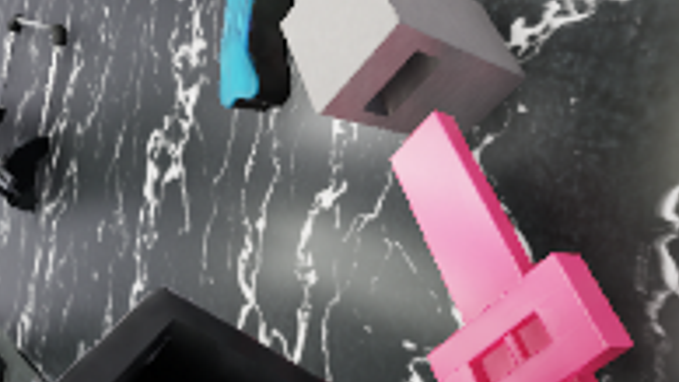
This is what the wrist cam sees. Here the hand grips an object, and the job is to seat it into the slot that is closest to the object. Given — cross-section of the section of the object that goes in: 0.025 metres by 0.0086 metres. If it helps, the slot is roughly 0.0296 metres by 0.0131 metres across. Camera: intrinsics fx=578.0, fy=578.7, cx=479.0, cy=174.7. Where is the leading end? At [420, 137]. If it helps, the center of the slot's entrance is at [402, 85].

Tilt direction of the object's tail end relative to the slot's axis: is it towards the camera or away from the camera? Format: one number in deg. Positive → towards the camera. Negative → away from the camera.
5

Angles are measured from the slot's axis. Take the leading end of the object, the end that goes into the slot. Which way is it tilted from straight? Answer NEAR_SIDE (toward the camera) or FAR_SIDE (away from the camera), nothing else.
FAR_SIDE

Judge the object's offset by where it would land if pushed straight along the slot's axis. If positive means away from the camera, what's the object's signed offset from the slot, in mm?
+9 mm

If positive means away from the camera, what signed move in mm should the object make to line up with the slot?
-9 mm

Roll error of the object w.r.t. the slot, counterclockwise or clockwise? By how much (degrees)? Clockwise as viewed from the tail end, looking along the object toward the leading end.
Counterclockwise, 1°

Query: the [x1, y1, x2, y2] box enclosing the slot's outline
[361, 49, 443, 117]

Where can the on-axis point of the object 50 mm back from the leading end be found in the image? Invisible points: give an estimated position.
[481, 261]

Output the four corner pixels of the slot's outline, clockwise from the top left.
[416, 49], [443, 60], [389, 117], [361, 110]

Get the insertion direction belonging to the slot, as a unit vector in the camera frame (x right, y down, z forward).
[-0.42, -0.80, 0.43]

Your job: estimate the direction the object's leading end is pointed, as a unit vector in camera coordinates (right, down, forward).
[-0.41, -0.76, 0.50]

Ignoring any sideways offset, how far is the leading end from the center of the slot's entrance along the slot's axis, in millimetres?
15 mm

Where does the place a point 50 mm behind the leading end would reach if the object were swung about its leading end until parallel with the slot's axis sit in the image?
[483, 266]

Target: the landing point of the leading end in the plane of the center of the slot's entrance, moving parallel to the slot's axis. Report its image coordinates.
[403, 103]
